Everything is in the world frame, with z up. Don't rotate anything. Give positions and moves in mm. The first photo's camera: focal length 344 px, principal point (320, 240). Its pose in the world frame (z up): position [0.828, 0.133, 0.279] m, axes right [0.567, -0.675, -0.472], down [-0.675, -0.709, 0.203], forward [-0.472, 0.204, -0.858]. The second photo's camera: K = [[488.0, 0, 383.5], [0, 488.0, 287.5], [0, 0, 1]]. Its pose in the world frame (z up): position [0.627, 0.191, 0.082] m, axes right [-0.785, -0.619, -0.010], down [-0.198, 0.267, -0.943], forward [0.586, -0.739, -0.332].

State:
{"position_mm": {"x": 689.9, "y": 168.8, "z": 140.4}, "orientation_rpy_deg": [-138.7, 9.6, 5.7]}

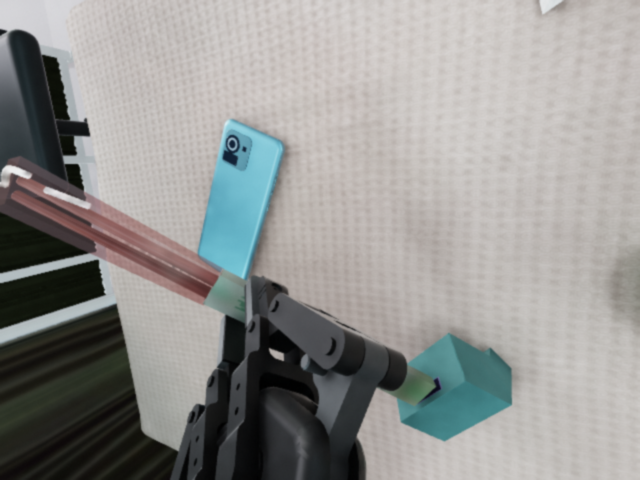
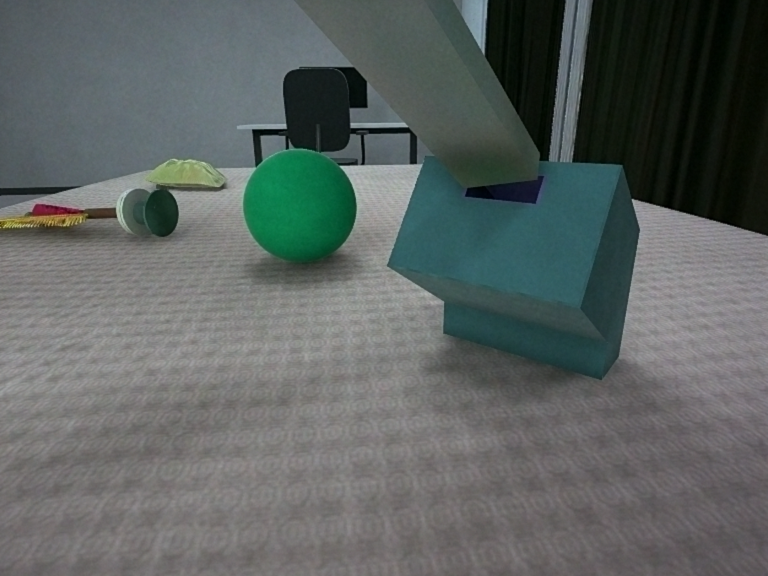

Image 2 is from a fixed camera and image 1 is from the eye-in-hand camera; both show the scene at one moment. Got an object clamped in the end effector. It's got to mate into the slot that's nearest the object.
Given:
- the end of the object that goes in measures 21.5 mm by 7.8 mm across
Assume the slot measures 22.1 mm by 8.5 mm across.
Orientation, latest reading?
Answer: [-138.7, 9.6, 5.7]
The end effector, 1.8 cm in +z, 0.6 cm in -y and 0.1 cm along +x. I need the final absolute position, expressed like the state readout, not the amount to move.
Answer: {"x": 690.9, "y": 162.8, "z": 158.4}
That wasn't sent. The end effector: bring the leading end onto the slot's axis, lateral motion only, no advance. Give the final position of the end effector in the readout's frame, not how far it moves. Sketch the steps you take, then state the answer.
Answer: Now at {"x": 689.9, "y": 168.8, "z": 140.4}
Move by {"x": 0.2, "y": 1.3, "z": -2.1}
x: 689.9 + 0.2 = 690.1
y: 168.8 + 1.3 = 170.1
z: 140.4 - 2.1 = 138.3
=> {"x": 690.1, "y": 170.1, "z": 138.3}
